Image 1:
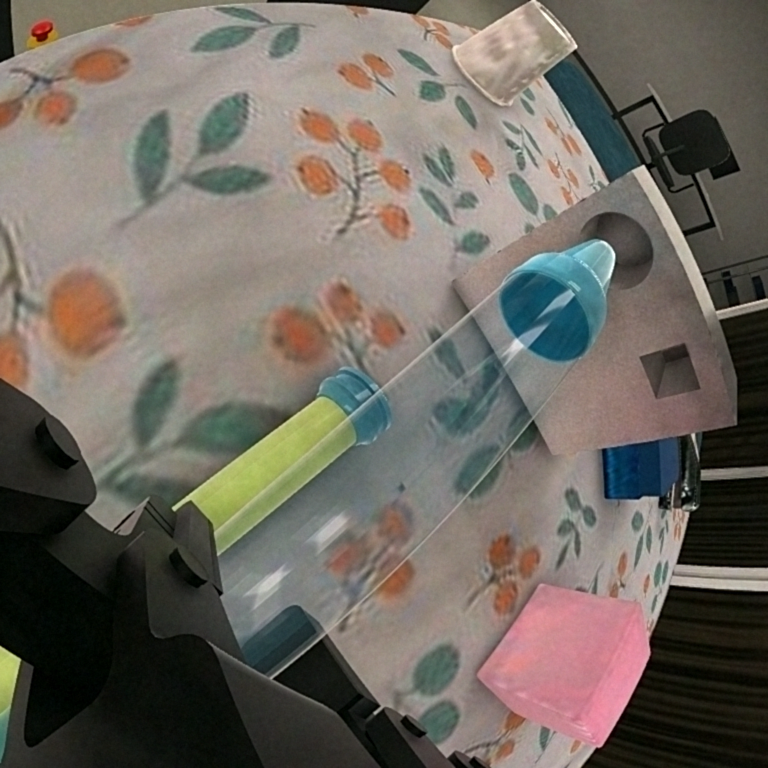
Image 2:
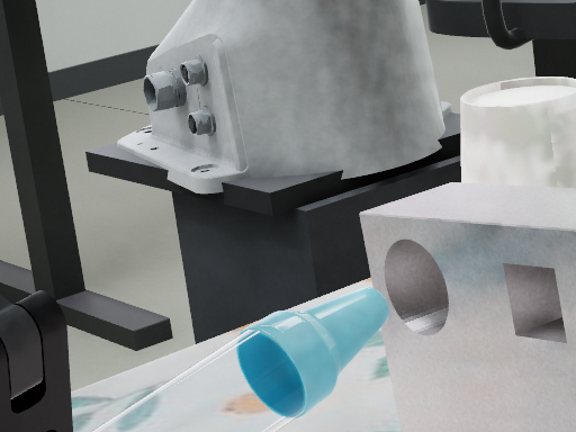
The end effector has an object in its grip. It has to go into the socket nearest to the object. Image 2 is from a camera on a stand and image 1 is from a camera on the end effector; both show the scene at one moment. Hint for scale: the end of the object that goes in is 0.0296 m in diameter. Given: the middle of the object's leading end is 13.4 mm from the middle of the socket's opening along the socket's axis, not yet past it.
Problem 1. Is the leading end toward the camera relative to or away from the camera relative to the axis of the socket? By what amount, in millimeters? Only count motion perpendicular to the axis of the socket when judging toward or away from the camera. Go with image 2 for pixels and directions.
Away, 4 mm

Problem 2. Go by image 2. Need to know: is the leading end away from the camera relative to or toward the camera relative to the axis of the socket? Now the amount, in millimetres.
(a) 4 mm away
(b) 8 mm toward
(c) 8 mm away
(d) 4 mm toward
a

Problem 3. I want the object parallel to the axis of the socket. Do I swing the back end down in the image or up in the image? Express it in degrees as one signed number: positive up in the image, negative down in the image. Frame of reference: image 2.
12

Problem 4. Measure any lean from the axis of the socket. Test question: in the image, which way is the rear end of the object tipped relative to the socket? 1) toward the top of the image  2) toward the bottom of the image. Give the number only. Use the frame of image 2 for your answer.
2

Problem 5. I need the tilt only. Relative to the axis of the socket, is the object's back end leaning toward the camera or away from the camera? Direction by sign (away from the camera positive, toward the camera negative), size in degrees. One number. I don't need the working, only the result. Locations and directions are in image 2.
-1

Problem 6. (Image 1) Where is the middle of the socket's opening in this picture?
(614, 251)

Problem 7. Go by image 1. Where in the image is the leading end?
(600, 254)

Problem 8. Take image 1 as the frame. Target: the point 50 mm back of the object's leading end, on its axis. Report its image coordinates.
(535, 327)

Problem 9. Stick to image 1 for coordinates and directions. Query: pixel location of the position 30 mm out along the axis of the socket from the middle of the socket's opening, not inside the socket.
(596, 274)

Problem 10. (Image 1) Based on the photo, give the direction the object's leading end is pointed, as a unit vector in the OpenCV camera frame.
[0.71, -0.61, 0.36]

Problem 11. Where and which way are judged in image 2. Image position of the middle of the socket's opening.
(415, 287)

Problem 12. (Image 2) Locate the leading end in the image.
(376, 303)

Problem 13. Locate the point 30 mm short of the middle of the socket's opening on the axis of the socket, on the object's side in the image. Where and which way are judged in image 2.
(339, 315)

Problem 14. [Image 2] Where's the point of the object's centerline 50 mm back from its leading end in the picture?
(260, 381)

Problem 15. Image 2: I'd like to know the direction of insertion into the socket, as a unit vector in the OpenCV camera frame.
[0.81, -0.26, 0.53]

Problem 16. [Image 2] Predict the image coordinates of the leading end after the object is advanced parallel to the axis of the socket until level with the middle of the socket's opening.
(410, 290)

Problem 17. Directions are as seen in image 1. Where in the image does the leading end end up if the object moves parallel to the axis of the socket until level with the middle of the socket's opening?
(608, 245)
